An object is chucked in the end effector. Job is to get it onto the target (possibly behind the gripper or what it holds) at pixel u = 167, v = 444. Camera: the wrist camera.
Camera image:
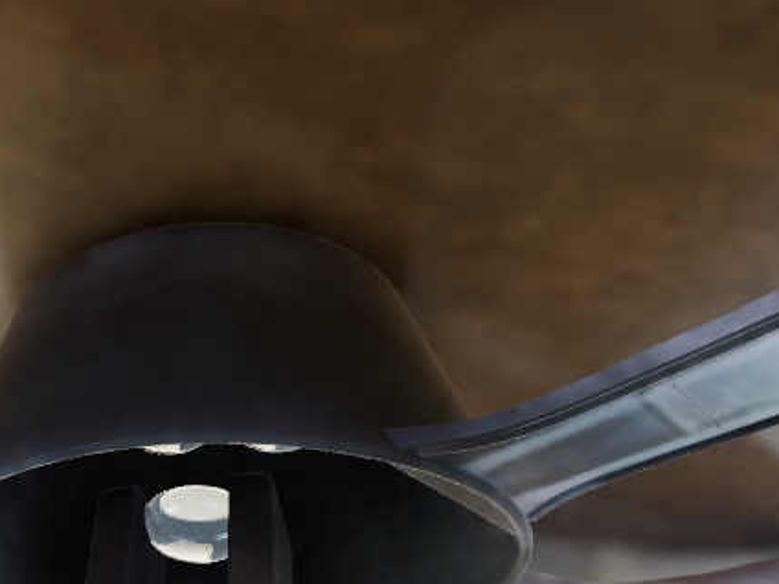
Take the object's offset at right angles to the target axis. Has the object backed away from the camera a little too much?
No
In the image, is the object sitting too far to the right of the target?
Yes
